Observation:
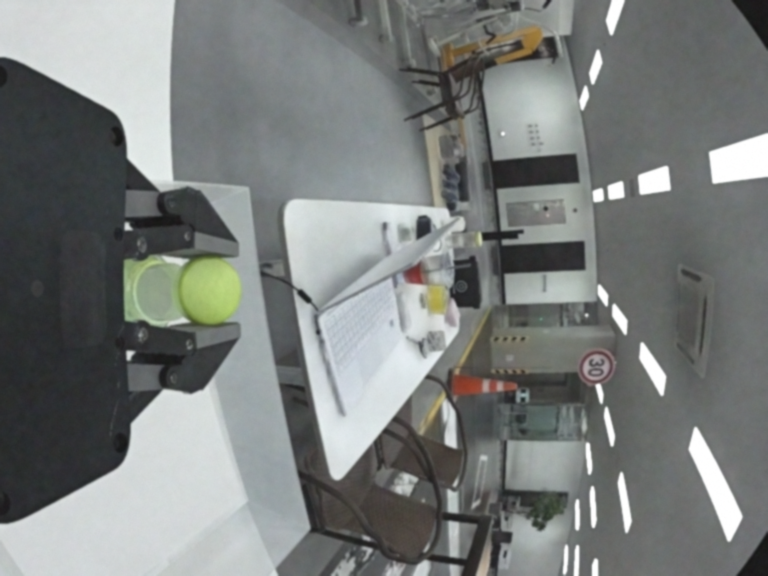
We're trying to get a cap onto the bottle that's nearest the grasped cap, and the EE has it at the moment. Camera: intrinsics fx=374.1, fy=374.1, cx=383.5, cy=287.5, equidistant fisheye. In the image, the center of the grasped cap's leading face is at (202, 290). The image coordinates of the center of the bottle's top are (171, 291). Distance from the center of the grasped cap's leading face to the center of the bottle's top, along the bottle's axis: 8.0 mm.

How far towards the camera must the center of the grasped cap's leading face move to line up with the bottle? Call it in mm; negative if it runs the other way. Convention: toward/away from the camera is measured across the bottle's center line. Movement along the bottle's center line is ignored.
11.9
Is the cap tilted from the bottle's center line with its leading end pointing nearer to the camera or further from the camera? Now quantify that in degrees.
21° further
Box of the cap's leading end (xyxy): [171, 257, 232, 324]
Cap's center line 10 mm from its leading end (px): (209, 290)
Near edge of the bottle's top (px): (147, 293)
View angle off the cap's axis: 18°
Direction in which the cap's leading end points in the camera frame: [-0.72, 0.02, 0.70]
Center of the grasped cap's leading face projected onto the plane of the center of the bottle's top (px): (192, 291)
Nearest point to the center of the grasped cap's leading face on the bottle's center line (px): (181, 291)
